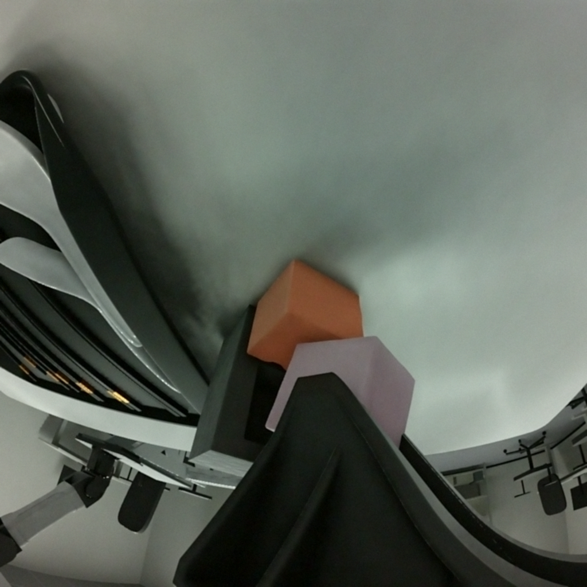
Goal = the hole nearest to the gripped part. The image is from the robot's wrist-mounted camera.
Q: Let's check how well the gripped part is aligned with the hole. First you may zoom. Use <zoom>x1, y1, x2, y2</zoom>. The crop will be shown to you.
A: <zoom>200, 290, 410, 500</zoom>
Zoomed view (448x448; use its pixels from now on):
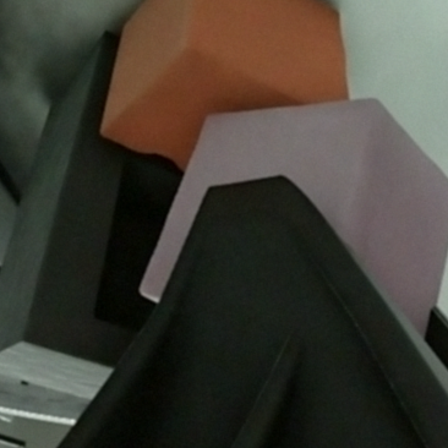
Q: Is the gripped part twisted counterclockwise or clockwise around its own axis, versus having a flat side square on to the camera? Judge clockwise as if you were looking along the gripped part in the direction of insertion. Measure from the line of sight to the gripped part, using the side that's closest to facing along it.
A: Clockwise
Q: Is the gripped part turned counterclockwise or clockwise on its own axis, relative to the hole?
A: Clockwise
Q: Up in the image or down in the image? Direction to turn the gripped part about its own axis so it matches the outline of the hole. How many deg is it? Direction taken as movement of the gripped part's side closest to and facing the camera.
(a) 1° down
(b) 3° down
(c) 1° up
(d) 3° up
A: b
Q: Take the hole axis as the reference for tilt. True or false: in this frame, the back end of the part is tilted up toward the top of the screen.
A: False
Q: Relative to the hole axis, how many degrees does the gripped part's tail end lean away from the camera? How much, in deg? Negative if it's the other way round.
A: 1
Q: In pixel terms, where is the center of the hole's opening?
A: (193,260)
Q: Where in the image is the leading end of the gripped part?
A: (235,238)
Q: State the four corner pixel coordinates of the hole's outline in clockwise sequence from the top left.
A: (125,154), (270,211), (263,362), (92,317)
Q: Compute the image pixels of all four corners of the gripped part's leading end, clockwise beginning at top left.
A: (205,112), (310,195), (262,347), (134,292)
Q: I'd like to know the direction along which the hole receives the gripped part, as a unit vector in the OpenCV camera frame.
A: [-0.52, 0.59, 0.62]
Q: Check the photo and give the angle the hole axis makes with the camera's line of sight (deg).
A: 36°
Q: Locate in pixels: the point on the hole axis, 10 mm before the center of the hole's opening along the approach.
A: (220,244)
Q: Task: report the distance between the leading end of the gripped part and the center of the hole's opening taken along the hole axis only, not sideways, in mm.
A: 14.7 mm
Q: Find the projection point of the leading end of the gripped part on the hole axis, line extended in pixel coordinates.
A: (234,236)
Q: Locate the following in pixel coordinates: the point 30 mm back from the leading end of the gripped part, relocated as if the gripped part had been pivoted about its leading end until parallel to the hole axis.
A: (347,170)
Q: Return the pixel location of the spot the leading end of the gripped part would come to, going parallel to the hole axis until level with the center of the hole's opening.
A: (194,262)
